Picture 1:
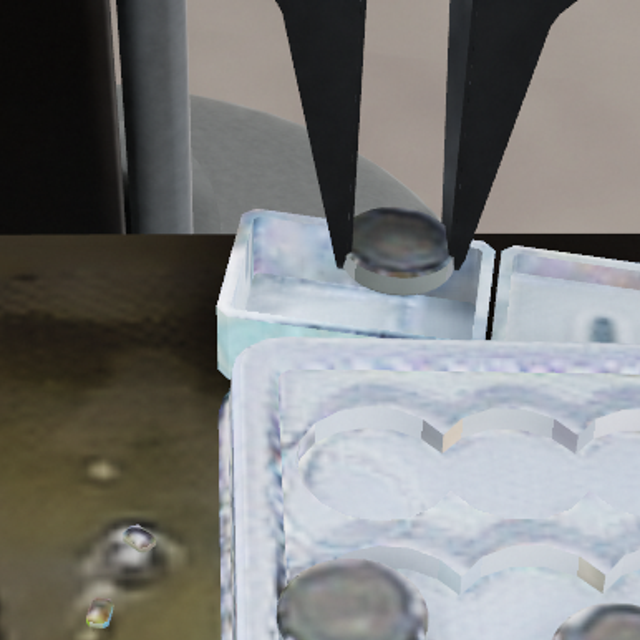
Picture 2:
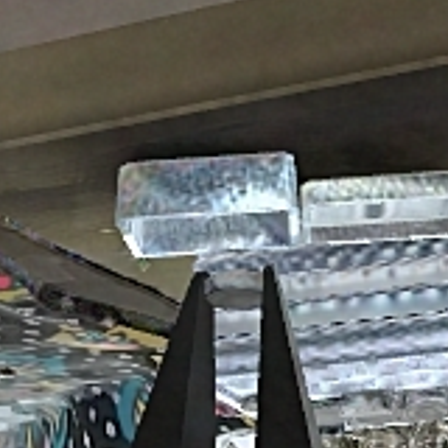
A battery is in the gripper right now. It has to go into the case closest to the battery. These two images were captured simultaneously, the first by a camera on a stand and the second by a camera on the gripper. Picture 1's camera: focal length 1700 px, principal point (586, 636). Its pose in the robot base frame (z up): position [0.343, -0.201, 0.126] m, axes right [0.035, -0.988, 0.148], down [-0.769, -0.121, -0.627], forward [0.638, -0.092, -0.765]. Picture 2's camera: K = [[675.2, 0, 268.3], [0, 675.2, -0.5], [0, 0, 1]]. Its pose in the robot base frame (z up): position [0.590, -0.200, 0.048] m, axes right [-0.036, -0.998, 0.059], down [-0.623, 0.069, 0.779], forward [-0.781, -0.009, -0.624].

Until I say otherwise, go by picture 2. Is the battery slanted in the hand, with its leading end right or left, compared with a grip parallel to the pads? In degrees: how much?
Hard to tell from this view: probably between 19 deg left and 15 deg right. I'd look again from closer, or from another side.
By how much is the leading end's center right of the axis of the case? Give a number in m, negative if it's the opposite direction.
0.004
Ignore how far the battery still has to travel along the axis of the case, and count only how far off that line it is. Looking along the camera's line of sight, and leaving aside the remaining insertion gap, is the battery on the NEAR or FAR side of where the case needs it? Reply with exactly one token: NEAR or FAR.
FAR
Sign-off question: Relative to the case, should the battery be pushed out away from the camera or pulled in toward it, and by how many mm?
In toward the camera, 4 mm
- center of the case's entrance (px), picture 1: (360, 277)
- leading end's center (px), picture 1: (397, 265)
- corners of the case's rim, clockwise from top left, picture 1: (253, 215), (483, 248), (472, 342), (229, 308)
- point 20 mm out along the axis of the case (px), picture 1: (370, 113)
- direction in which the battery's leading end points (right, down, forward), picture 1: [-0.14, 0.65, 0.74]
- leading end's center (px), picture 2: (239, 278)
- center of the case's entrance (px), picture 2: (212, 233)
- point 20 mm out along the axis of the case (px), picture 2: (212, 377)
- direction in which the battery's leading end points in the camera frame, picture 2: [-0.05, -0.76, 0.65]
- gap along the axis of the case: 0.006 m
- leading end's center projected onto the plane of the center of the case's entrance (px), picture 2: (238, 241)
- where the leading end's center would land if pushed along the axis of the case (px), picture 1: (393, 309)
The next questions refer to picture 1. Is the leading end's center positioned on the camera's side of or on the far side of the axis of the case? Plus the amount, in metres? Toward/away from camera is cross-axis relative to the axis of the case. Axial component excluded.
0.005 m to the camera's side
